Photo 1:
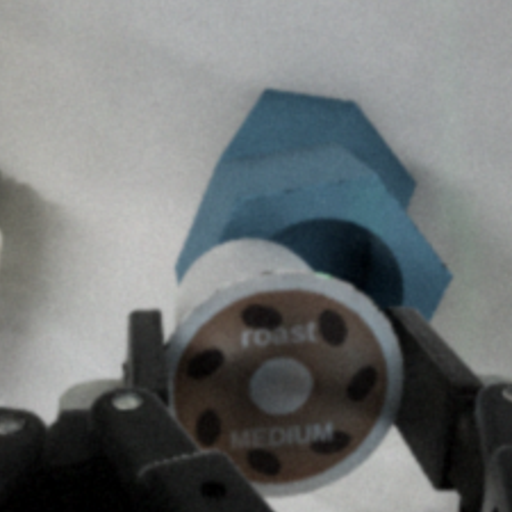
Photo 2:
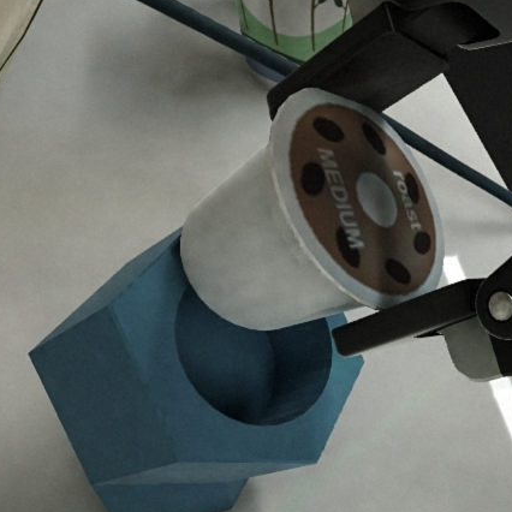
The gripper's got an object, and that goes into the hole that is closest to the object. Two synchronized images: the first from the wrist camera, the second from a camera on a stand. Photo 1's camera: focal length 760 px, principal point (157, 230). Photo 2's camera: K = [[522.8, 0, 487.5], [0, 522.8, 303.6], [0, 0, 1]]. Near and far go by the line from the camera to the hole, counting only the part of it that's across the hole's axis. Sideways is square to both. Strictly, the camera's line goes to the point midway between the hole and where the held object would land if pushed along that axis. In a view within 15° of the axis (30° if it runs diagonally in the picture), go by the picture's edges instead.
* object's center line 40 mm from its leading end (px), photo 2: (360, 206)
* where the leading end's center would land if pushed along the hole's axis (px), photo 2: (243, 266)
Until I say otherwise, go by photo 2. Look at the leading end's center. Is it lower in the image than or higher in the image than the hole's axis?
higher
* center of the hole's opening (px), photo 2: (264, 338)
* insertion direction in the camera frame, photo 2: [-0.83, 0.29, 0.49]
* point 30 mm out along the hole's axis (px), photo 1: (351, 353)
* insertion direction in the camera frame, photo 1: [-0.04, -0.31, 0.95]
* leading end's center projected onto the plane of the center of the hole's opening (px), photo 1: (244, 301)
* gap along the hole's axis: 0.3 cm
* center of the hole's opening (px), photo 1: (319, 300)
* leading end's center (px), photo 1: (245, 305)
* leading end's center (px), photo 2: (249, 263)
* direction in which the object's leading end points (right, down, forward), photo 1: [-0.05, -0.30, 0.95]
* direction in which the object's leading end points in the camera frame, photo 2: [-0.83, 0.28, 0.47]
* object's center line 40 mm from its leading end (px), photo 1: (276, 380)
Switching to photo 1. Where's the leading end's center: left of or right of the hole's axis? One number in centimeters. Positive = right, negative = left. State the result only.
-1.8
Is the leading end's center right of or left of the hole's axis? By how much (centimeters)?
left, 1.8 cm
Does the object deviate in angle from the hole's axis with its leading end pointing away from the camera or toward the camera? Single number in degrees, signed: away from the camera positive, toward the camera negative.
0
